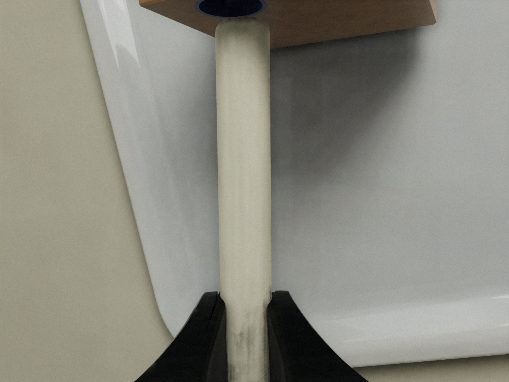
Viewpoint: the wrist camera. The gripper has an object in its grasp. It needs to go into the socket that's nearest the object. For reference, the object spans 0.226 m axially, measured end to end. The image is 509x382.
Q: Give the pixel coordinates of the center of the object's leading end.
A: (242, 21)
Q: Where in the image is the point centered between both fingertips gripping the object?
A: (246, 321)
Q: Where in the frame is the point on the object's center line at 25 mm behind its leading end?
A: (243, 118)
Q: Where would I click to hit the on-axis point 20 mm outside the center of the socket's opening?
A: (232, 87)
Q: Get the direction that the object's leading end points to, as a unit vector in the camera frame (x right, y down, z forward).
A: [-0.01, -1.00, -0.09]
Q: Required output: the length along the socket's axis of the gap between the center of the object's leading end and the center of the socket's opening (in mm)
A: 3
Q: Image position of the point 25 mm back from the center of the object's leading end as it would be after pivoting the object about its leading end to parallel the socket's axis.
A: (244, 118)
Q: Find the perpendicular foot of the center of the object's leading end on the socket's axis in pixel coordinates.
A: (231, 17)
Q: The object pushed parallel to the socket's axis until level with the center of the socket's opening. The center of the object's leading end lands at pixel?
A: (241, 11)
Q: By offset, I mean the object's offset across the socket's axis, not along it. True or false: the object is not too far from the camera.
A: False
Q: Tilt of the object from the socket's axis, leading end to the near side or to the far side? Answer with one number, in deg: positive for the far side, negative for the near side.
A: 0
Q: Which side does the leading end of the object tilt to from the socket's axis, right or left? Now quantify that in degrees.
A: 0°
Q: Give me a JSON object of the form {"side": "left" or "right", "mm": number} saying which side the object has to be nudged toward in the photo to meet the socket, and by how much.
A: {"side": "left", "mm": 3}
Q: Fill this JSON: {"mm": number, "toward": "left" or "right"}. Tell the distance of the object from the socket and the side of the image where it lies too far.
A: {"mm": 3, "toward": "right"}
